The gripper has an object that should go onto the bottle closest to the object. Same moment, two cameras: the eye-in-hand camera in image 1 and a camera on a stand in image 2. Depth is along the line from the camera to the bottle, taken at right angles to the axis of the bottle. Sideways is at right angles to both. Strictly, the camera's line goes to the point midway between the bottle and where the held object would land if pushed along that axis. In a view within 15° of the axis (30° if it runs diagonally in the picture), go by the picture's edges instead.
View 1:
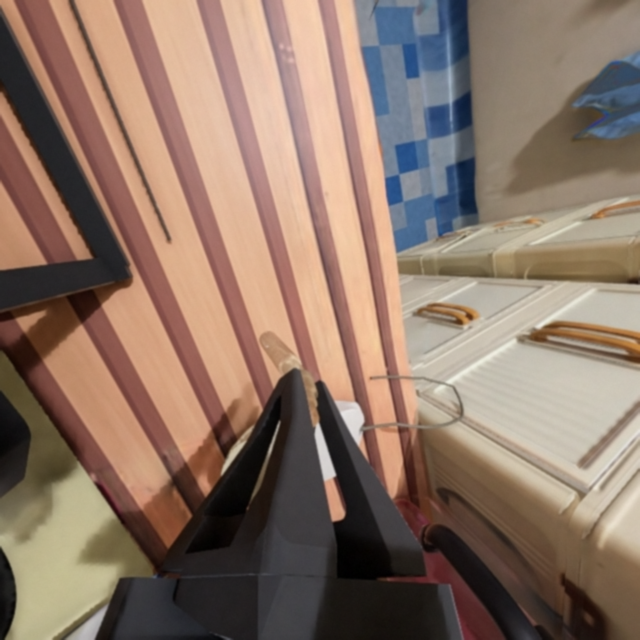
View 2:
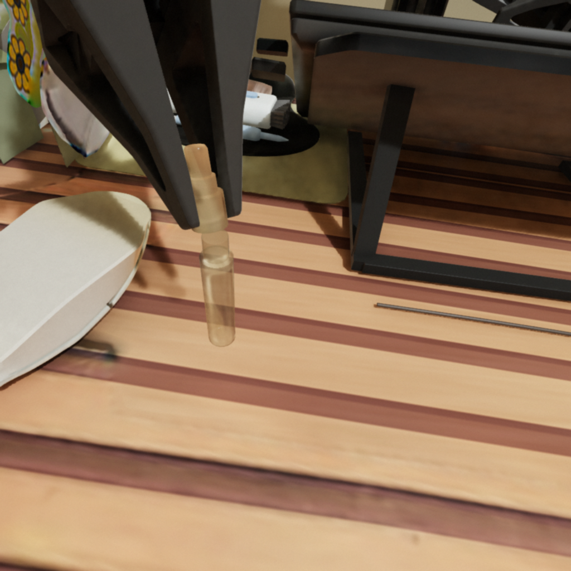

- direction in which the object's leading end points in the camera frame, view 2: [0.05, 0.83, 0.55]
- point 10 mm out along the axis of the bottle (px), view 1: (302, 381)
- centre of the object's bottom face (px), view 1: (299, 380)
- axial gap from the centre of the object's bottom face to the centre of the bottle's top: 4.5 mm
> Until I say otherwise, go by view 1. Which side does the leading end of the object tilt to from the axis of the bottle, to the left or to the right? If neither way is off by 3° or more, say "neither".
right
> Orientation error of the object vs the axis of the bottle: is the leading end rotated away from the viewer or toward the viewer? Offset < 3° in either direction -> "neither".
toward
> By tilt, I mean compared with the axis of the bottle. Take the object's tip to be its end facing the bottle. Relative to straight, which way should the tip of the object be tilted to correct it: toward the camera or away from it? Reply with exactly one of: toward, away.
away
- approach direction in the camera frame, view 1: [-0.40, -0.21, 0.89]
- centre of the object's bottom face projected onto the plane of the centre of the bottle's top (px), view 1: (296, 376)
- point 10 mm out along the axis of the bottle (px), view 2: (213, 214)
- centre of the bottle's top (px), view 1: (296, 374)
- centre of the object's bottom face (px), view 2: (210, 225)
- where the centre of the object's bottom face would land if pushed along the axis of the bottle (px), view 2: (210, 234)
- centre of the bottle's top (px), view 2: (215, 235)
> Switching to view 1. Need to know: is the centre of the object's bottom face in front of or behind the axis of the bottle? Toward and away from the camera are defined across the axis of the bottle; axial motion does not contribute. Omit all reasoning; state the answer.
behind
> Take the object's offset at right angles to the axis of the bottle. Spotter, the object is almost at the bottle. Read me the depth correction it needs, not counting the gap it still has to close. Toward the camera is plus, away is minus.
+1.6 mm
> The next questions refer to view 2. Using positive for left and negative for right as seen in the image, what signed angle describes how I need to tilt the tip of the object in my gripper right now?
6°
